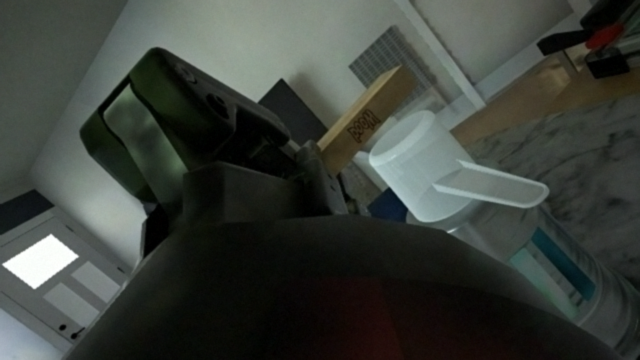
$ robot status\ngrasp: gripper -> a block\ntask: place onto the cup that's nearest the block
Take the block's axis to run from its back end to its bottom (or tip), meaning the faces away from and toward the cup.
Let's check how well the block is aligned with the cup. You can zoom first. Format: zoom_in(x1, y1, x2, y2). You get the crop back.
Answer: zoom_in(300, 30, 480, 210)
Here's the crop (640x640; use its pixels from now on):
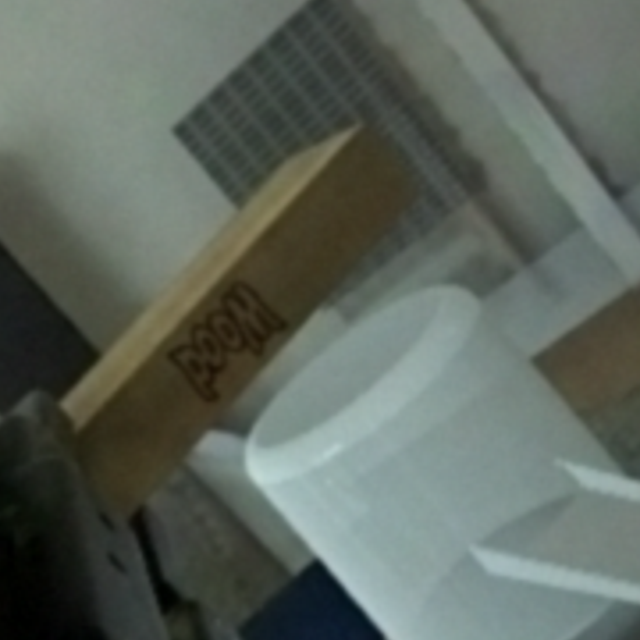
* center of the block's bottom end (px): (235, 366)
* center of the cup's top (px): (343, 369)
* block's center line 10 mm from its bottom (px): (194, 320)
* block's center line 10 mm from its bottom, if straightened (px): (194, 319)
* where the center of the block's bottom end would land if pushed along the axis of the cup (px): (284, 423)
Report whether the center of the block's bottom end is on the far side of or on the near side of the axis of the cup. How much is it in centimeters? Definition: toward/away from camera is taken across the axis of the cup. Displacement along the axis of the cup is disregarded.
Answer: Can't tell exactly from this view: somewhere between 0.7 cm to the near side and 0.3 cm to the far side. A closer look or another angle would help.
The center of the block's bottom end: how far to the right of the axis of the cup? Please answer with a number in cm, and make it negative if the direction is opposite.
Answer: -1.2
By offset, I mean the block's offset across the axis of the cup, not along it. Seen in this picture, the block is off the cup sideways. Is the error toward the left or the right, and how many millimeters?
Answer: Toward the left, 12 mm
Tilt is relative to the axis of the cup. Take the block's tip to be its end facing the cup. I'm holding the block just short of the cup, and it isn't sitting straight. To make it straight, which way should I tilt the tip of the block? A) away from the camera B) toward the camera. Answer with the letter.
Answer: B
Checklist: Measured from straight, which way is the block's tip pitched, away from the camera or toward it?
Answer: The tip is pitched 5° away from the camera.
